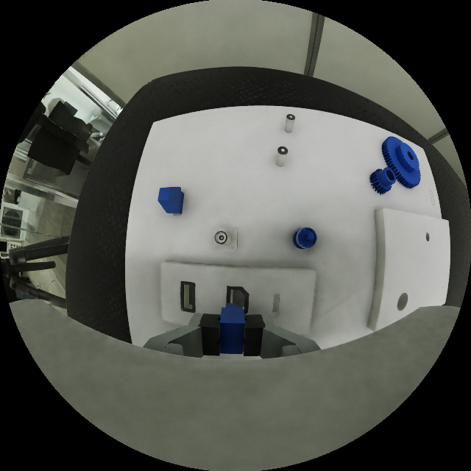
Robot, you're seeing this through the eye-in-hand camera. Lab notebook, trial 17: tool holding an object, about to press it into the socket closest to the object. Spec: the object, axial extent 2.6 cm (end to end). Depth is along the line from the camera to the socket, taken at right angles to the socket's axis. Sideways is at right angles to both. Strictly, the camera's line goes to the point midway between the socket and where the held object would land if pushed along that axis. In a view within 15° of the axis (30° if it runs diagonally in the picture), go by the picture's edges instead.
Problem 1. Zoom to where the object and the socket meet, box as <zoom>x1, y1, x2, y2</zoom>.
<zoom>170, 270, 270, 370</zoom>
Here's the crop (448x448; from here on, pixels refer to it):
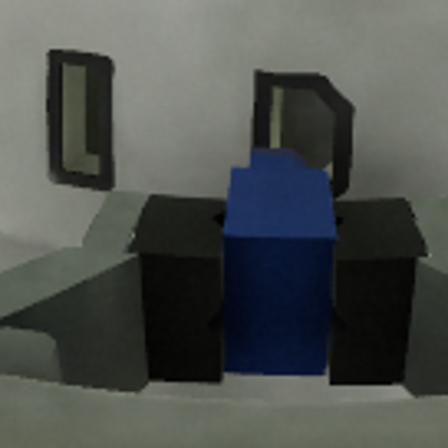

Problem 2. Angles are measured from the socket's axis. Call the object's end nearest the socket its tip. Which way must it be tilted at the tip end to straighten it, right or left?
right

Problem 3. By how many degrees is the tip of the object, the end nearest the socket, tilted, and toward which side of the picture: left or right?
11° to the left

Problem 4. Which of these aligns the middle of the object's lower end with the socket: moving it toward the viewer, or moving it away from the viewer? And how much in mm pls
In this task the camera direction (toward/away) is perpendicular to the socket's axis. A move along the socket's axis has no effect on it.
toward, 5 mm

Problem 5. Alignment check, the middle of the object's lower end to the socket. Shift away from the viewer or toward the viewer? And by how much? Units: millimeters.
toward, 5 mm

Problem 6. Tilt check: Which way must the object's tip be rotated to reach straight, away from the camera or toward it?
The tip must be rotated 5° away from the camera.

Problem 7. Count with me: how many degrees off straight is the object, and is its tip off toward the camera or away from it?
5 degrees, toward the camera.
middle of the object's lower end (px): (276, 198)
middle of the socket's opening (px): (301, 145)
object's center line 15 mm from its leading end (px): (276, 257)
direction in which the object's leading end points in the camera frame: [-0.02, -0.05, 1.00]
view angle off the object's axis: 31°
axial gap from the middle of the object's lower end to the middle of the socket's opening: 12 mm
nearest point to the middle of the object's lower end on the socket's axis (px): (290, 170)
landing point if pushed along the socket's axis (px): (289, 170)
